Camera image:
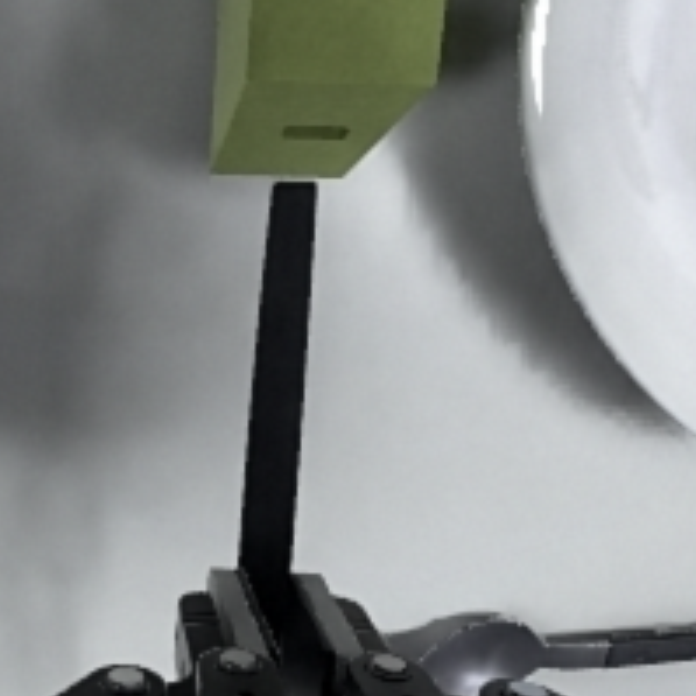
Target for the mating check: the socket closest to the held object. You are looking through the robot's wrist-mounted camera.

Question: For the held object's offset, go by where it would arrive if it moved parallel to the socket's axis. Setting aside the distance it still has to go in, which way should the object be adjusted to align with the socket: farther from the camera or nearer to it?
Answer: Farther
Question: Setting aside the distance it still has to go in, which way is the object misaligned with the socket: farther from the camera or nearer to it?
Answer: Nearer
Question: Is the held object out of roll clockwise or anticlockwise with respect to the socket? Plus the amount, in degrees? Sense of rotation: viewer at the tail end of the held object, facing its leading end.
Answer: Can't tell exactly from this view: probably between 2 deg clockwise and 32 deg anticlockwise. A closer look or another angle would help.
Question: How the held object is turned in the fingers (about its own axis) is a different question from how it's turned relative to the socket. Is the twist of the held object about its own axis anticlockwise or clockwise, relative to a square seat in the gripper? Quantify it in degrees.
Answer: Unclear from this view: somewhere between 10 deg clockwise and 24 deg anticlockwise. I'd look again from closer, or from another side.
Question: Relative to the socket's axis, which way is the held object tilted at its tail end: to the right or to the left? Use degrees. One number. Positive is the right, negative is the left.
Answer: 0
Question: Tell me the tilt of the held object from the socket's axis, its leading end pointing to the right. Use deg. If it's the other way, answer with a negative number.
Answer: 0
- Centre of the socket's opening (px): [315, 132]
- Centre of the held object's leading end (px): [295, 181]
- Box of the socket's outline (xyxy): [279, 125, 351, 139]
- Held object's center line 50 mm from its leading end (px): [272, 446]
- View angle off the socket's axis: 73 deg
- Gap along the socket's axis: 11.8 mm
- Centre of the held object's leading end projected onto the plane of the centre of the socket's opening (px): [300, 113]
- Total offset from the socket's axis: 11.4 mm
